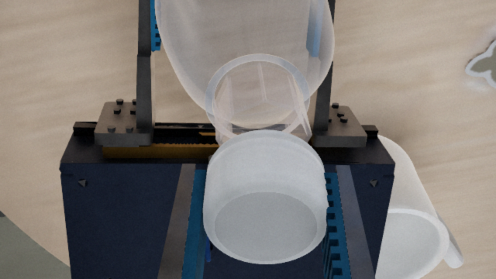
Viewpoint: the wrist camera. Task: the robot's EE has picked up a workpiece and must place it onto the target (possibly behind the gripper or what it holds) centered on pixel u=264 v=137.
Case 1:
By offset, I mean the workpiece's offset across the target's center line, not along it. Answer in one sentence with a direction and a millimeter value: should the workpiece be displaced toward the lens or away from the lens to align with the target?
It should be displaced 5.8 mm toward the lens.

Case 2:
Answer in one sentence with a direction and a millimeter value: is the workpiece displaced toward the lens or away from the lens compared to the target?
It is displaced 5.8 mm away from the lens.

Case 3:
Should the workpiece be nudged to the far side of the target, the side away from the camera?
No

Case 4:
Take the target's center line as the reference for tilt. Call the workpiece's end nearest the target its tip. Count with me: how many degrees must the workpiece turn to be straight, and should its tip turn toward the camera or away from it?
2 degrees, toward the camera.

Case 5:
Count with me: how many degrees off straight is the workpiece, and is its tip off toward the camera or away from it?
2 degrees, away from the camera.

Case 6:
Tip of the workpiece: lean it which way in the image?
Left

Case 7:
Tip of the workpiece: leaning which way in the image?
Right

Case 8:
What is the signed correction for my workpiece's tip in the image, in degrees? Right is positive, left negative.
-5°

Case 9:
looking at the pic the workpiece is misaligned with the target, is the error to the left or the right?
to the left

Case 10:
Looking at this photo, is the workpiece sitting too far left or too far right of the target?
It's sitting too far left.

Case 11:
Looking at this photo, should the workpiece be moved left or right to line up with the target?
It should be moved right.
